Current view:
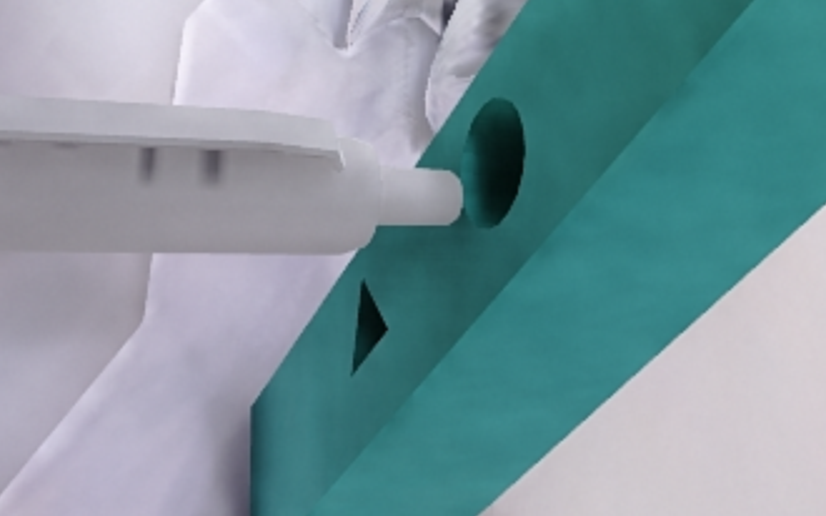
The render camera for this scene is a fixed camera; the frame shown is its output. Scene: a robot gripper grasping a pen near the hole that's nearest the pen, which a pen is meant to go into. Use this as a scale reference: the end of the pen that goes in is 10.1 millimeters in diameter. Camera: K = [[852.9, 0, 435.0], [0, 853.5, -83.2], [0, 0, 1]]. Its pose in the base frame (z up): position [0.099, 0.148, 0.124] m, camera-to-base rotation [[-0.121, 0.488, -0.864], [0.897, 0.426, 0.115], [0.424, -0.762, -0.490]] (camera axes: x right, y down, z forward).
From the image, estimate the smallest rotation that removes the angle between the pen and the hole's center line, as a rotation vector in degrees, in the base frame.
[-4, -1, -4]
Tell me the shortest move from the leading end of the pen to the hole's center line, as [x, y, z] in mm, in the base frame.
[0.4, 0.1, 6.3]
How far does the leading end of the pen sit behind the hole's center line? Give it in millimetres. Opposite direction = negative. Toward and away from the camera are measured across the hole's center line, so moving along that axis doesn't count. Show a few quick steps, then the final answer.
Leading end at [453, 197], hole at [490, 161]
Gap along the axis ≈ 0.7 mm
Pushed straight in, it lands at [459, 198]
Its miss has a component of 25.6 px away from the viewer
Scale that way ≈ 5.05 px/mm
Offset = 25.6 / 5.05 = 5.1 mm
=> 5.1
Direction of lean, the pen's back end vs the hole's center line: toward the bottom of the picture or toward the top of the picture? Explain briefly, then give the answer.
Leading end at [453, 197]
30 mm back along its center line: [121, 186]
If it were straight, that would be at [129, 147]
The difference has a component of 40.5 px toward the bottom of the picture
At about 13.03 px/mm, that's 40.5 / 13.03 = 3.1 mm
Its back end leans asin(3.1 / 30) = 6° that way, so its leading end points toward the top of the picture
=> Down
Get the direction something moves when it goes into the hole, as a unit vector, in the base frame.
[-0.30, 0.95, 0.00]
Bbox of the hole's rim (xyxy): [460, 97, 524, 228]
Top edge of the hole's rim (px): [499, 96]
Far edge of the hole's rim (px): [461, 158]
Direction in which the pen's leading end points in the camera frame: [0.91, 0.16, 0.39]
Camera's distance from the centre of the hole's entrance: 8.1 cm
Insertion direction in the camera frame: [0.89, 0.26, 0.37]
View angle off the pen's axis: 64°
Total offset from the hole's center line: 6.3 mm
